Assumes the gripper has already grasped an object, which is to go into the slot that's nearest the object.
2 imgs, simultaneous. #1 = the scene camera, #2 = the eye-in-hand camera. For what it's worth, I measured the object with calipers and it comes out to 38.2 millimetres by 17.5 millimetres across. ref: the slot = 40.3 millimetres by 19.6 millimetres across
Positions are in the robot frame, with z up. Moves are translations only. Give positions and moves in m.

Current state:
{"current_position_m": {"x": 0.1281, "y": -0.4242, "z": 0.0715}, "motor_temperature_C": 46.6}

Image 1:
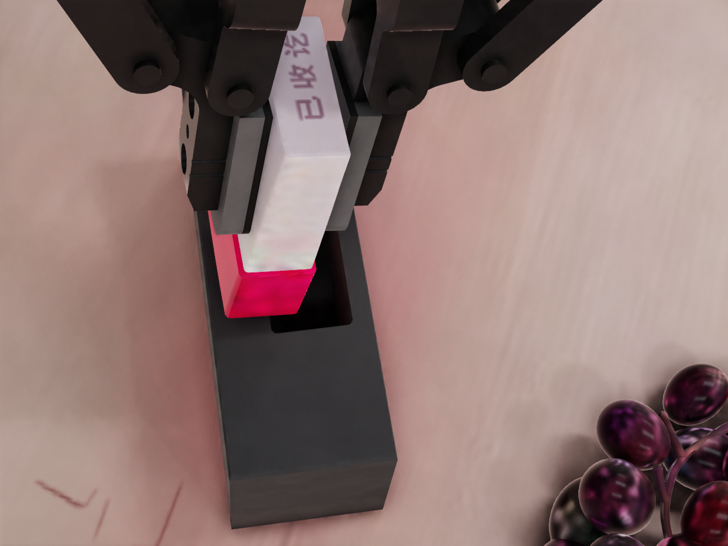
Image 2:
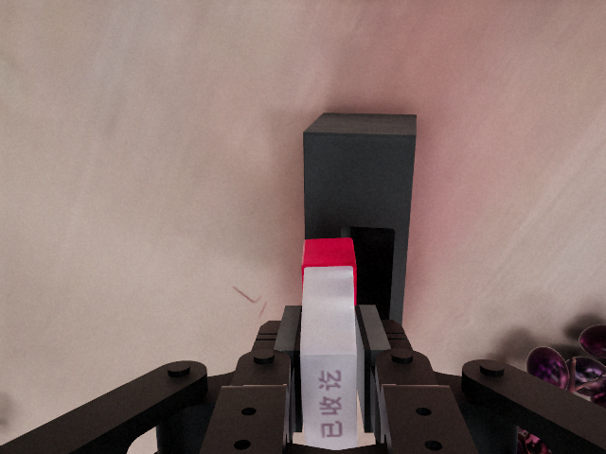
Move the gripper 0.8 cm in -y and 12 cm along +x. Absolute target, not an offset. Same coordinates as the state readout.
{"x": 0.2481, "y": -0.4322, "z": 0.0715}
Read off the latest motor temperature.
46.6 C
